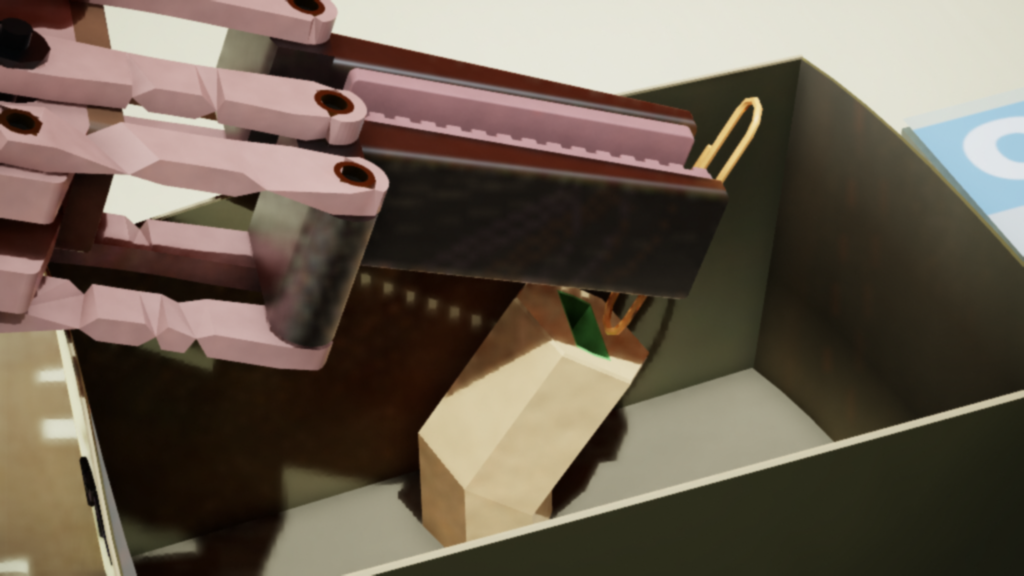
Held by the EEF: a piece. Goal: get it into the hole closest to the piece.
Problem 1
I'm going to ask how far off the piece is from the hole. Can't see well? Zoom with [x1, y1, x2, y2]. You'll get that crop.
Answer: [530, 260, 690, 420]
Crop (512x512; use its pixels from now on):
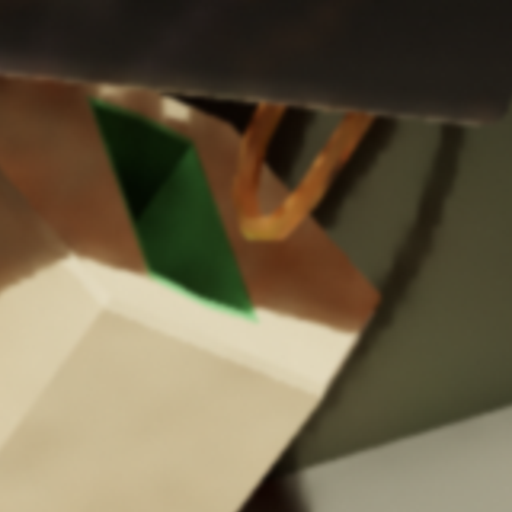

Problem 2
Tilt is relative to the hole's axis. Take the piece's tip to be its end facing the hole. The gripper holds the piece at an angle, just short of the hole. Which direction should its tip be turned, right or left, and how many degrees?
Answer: Left, 3 degrees

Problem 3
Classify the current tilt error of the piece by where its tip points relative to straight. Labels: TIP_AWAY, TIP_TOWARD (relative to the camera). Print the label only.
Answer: TIP_AWAY

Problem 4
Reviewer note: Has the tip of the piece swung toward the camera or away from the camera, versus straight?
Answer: The tip has swung 2° away from the camera.

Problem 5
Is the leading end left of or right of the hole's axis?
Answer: right

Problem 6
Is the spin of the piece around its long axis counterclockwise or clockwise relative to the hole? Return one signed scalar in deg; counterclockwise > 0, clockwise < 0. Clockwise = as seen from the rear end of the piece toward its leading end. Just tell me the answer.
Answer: -4

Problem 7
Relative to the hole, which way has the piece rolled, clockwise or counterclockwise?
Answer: clockwise

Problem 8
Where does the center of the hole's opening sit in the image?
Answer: [171, 208]

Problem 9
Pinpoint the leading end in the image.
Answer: [242, 220]

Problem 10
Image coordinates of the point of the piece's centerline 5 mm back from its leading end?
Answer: [292, 145]

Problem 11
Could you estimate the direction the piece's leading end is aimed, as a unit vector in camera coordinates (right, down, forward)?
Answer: [-0.48, 0.76, 0.44]

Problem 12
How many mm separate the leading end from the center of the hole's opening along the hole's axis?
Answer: 2.1 mm

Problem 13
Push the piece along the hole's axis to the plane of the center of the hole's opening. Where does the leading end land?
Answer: [219, 251]

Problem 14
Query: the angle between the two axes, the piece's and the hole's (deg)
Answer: 3

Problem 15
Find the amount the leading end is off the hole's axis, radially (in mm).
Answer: 3.3
